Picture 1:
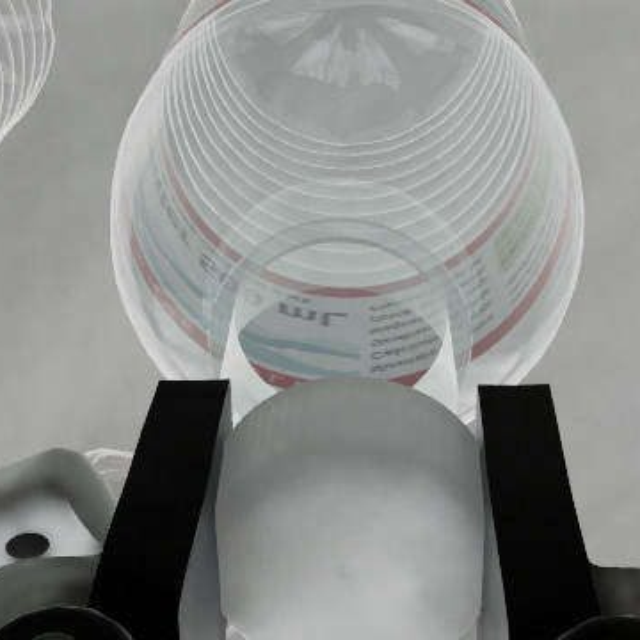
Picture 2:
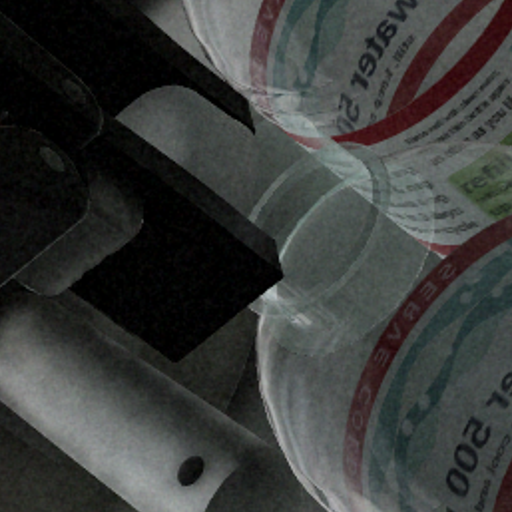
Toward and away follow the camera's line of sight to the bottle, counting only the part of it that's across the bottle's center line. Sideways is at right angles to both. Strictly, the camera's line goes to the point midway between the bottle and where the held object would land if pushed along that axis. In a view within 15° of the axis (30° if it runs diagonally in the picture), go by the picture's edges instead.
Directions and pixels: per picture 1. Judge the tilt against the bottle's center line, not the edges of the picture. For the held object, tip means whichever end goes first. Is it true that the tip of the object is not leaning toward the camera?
No
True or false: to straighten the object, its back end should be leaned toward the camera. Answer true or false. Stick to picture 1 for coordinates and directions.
true
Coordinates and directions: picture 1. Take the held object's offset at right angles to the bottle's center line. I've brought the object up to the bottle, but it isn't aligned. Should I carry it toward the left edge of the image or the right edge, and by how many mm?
The left edge, 1 mm
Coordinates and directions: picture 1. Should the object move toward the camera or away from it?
toward
